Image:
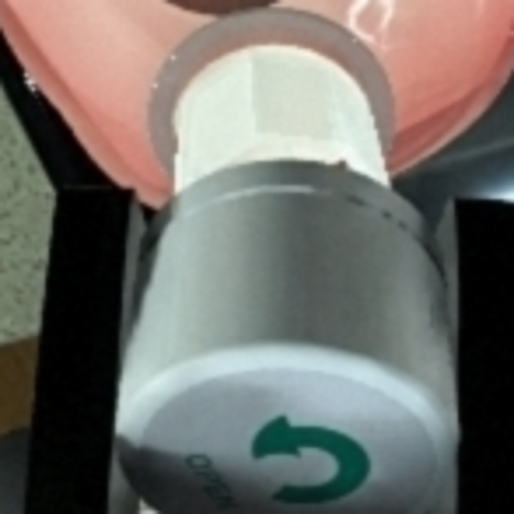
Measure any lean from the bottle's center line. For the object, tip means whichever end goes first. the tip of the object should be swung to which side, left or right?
left

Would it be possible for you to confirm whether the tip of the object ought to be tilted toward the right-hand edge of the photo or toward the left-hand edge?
It ought to be tilted toward the left-hand edge.

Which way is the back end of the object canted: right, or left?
It's canted left.

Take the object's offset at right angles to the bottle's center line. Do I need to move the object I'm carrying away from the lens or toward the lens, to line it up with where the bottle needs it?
I need to move it away from the lens.

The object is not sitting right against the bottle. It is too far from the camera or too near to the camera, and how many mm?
Too near to the camera, by 4.0 mm.

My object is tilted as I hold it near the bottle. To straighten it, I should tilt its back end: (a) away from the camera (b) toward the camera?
b

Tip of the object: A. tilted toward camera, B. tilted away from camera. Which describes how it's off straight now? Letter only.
A

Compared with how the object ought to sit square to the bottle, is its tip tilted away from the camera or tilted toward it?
Toward it
